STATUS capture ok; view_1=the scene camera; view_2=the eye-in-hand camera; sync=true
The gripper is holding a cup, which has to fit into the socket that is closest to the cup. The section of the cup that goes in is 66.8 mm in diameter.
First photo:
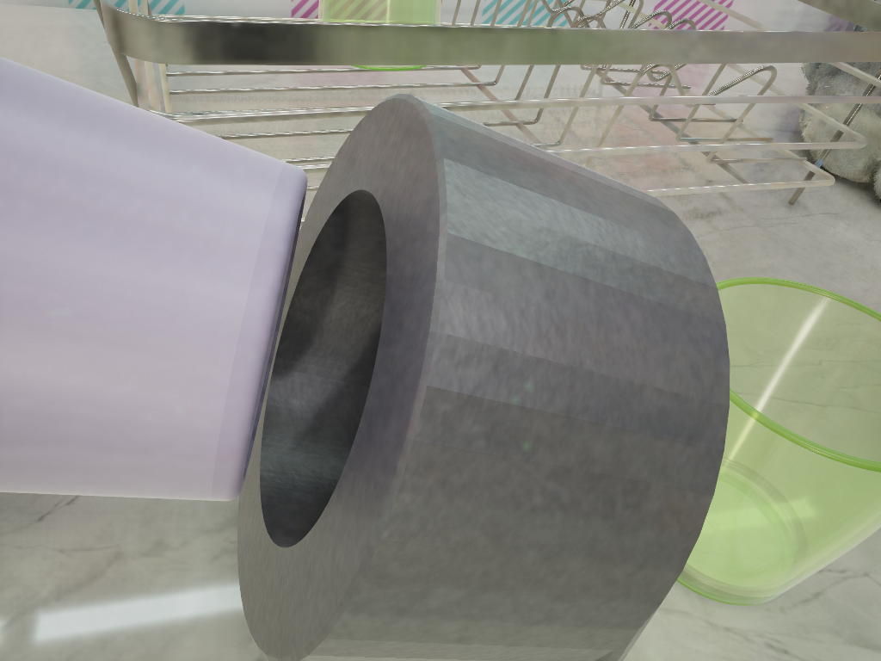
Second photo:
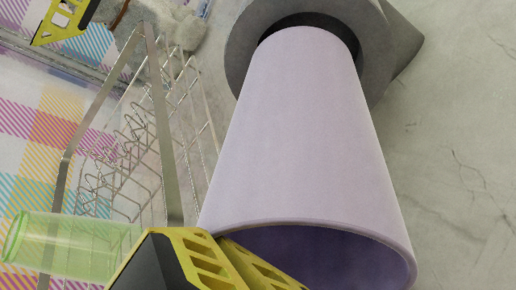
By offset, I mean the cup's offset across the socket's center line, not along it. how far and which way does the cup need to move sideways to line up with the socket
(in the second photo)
4 mm right
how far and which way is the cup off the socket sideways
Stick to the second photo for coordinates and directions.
4 mm left
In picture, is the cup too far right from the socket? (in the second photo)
No
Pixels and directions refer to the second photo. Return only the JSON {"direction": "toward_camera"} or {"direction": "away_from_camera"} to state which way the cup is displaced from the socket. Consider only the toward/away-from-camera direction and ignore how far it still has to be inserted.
{"direction": "toward_camera"}
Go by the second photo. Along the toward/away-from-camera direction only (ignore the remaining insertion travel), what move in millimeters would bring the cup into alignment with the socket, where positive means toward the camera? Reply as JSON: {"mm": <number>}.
{"mm": -3}
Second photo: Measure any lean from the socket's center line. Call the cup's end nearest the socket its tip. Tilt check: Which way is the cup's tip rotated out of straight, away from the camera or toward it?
The tip is rotated 13° toward the camera.
